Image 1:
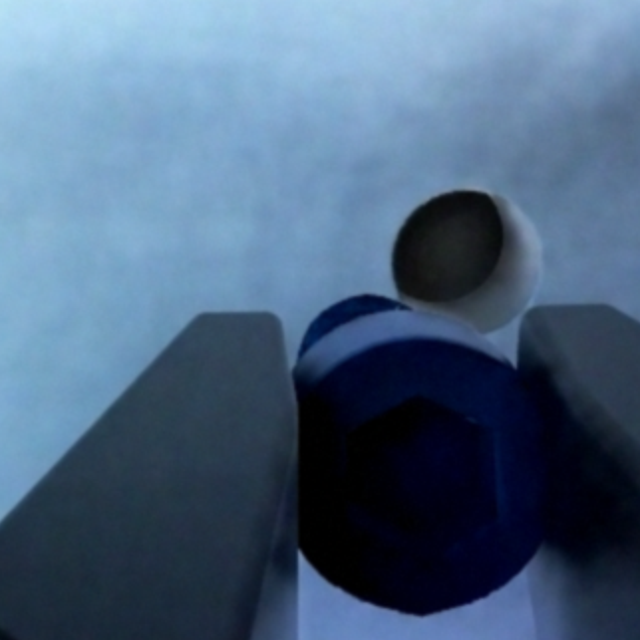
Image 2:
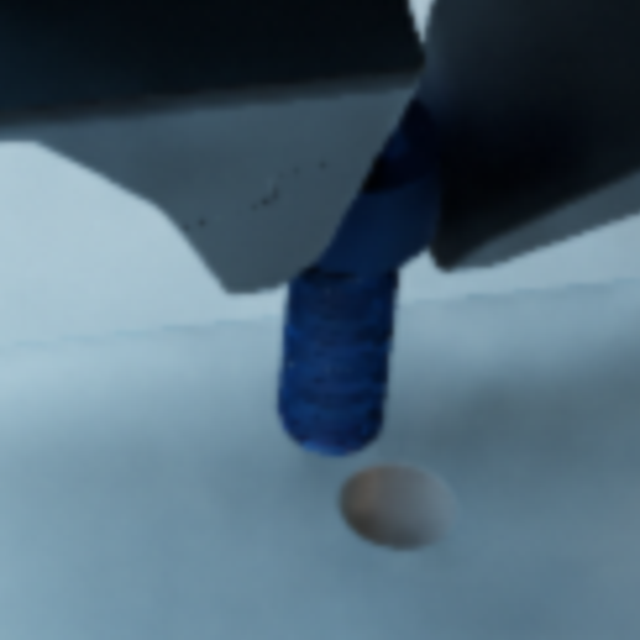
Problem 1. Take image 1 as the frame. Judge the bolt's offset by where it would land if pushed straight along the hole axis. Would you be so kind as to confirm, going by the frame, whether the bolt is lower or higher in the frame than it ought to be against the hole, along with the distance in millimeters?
Lower, 4 mm
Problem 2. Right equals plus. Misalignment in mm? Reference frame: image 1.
-8 mm
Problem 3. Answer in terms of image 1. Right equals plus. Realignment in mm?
8 mm
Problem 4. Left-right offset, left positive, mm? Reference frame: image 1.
8 mm
